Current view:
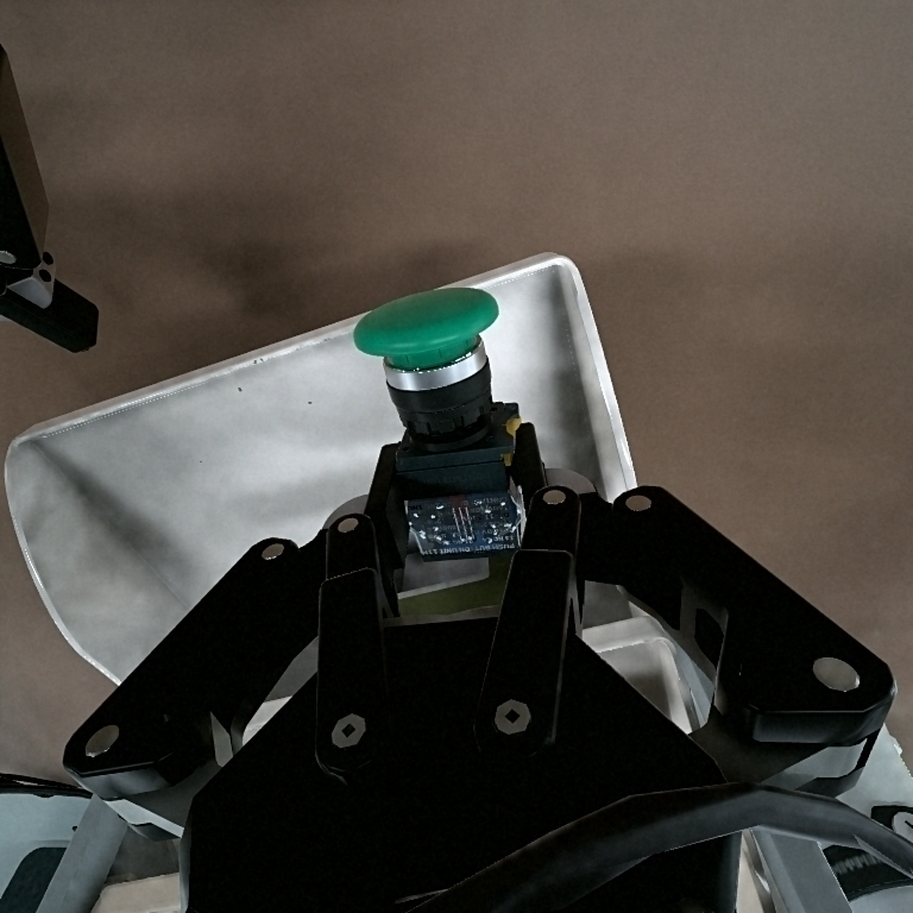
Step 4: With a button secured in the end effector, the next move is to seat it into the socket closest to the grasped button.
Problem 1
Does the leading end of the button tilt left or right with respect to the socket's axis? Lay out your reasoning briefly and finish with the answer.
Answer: Leading end at [475, 529]
50 mm back along its center line: [444, 400]
If it were straight, that would be at [422, 410]
The difference has a component of 24.6 px right
At about 3.4 px/mm, that's 24.6 / 3.4 = 7.2 mm
Its rear end leans asin(7.2 / 50) = 8° that way, so its leading end points left
Answer: Left
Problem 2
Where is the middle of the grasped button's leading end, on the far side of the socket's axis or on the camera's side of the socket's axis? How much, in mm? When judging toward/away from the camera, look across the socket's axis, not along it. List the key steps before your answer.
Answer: Leading end at [475, 529], socket at [434, 552]
Gap along the axis ≈ 11.8 mm
Pushed straight in, it lands at [485, 552]
Its miss has a component of 22.8 px towards the camera
Scale that way ≈ 1.88 px/mm
Offset = 22.8 / 1.88 = 12.1 mm
Answer: Camera's side, 12.1 mm
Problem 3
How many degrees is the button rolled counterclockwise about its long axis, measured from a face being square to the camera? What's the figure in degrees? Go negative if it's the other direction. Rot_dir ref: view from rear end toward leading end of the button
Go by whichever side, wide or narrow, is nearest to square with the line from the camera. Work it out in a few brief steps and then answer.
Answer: Across its leading end, its midline runs from [430, 533] to [521, 525]
Square to the camera, that would run from [430, 540] to [520, 518]
So it's rolled about 13° clockwise
Answer: -13
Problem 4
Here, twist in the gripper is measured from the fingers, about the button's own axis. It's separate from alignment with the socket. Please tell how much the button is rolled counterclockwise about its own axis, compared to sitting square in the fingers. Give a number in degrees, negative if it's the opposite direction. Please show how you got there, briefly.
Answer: Across its leading end, its midline runs from [430, 533] to [521, 525]
Square in the fingers, that would run from [430, 535] to [521, 523]
So it's rolled about 5° clockwise
Answer: -5
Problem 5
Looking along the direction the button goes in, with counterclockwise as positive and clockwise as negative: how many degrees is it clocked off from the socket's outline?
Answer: -5°
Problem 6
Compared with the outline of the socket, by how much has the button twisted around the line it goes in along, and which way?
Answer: Clockwise, 5°.
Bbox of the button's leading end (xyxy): [423, 499, 521, 562]
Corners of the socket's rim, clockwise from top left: [394, 535], [477, 513], [480, 573], [386, 596]
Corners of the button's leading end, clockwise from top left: [436, 507], [521, 499], [521, 555], [423, 562]
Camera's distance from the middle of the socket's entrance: 19.8 cm
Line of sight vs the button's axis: 51°
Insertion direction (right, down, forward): [0.33, 0.77, 0.54]
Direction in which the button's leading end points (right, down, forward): [0.20, 0.83, 0.51]
